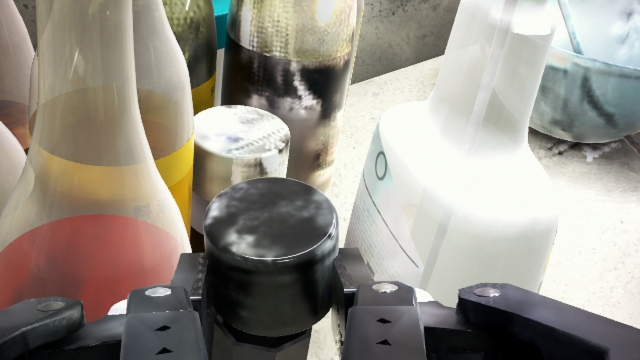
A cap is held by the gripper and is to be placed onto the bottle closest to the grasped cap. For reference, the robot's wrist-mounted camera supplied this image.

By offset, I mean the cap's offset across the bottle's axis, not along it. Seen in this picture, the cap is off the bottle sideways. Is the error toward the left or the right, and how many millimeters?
Toward the right, 1.4 mm
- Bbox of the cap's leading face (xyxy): [209, 244, 337, 337]
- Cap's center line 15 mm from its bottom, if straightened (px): (278, 243)
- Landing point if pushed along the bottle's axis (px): (270, 311)
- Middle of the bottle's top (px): (264, 312)
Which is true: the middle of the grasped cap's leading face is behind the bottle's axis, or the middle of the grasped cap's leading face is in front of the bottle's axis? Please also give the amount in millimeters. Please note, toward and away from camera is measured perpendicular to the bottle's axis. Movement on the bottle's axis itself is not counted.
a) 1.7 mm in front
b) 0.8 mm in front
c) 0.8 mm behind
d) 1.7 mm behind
c
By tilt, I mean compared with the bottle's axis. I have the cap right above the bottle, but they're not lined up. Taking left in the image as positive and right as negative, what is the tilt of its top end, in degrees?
6.7°
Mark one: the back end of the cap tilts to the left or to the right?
left
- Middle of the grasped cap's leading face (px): (273, 287)
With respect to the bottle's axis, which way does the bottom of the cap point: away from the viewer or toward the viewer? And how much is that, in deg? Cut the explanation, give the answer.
2.8° away
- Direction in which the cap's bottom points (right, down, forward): [-0.01, 0.80, 0.60]
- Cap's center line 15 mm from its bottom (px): (271, 244)
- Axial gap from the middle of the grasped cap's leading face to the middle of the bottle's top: 8.7 mm
